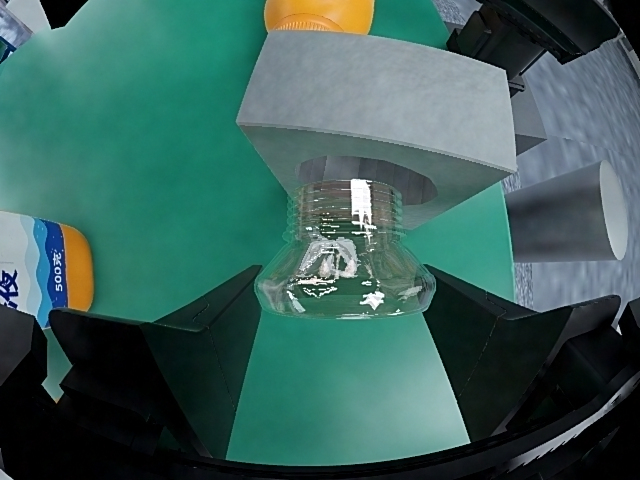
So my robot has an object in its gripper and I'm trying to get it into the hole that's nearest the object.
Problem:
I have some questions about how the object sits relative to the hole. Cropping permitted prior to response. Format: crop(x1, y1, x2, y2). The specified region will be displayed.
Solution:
crop(160, 80, 470, 390)
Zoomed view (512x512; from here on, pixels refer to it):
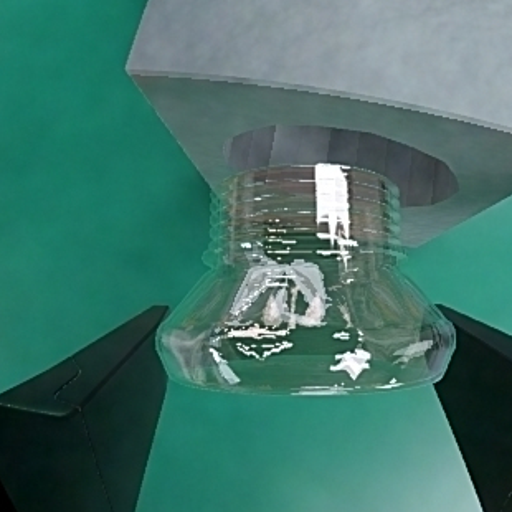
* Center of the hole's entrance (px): (339, 174)
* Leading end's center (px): (304, 195)
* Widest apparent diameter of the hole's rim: 239 px
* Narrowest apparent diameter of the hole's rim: 74 px
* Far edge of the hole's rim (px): (332, 202)
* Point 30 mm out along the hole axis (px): (319, 302)
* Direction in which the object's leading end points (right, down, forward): [0.00, -0.99, 0.15]
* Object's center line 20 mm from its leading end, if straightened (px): (290, 279)
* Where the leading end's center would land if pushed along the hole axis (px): (308, 171)
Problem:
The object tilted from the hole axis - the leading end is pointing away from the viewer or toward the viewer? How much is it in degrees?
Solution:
3.0 degrees away
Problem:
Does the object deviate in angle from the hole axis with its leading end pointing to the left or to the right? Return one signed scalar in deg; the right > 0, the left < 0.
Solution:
-10.2
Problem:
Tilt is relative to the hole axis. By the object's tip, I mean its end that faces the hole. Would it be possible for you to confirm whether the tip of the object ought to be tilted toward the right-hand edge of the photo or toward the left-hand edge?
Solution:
It ought to be tilted toward the right-hand edge.
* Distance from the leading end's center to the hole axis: 7.4 mm
